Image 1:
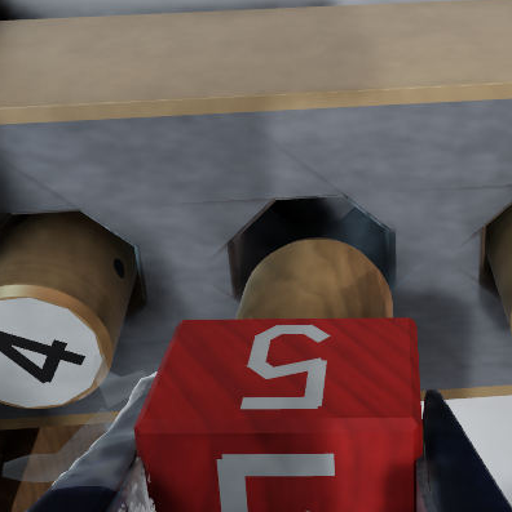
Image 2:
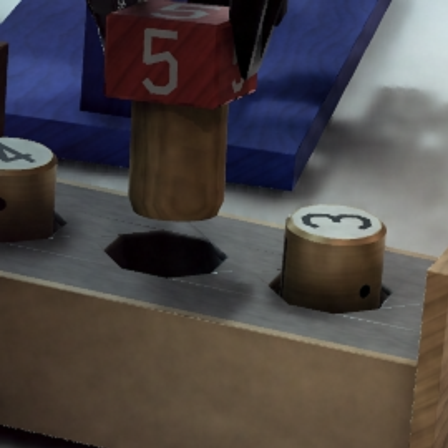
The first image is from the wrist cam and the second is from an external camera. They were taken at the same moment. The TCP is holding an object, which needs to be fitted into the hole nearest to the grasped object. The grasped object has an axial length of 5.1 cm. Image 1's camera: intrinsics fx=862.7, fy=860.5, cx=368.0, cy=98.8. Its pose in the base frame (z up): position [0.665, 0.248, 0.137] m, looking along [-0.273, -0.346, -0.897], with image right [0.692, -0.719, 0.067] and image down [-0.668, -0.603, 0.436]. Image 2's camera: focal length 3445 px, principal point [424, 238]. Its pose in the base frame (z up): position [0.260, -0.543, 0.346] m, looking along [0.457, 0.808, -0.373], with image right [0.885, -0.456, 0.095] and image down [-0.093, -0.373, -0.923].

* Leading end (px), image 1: [319, 295]
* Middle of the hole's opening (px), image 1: [313, 266]
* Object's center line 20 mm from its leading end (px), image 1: [308, 368]
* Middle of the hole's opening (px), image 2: [165, 253]
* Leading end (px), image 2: [175, 212]
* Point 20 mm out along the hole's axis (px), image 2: [171, 179]
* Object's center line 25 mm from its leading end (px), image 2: [179, 114]
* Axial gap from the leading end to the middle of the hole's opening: 10.6 mm
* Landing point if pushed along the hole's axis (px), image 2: [172, 251]
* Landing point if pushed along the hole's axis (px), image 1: [318, 256]
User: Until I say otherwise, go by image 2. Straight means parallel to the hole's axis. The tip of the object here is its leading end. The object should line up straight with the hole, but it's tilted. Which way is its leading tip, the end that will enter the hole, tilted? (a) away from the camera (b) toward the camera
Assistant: b
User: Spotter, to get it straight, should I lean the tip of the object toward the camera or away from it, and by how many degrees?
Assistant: Away from the camera, 10°
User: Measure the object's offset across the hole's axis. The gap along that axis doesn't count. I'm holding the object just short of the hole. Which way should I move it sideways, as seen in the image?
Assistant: Left.
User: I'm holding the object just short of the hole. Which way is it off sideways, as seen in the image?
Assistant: Right.
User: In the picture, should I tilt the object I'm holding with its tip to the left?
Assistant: Yes
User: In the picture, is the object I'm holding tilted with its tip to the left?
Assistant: No
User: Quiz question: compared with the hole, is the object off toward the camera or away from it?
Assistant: Away from it
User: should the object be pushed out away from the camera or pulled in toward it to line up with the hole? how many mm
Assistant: pulled in toward the camera, 1.7 mm
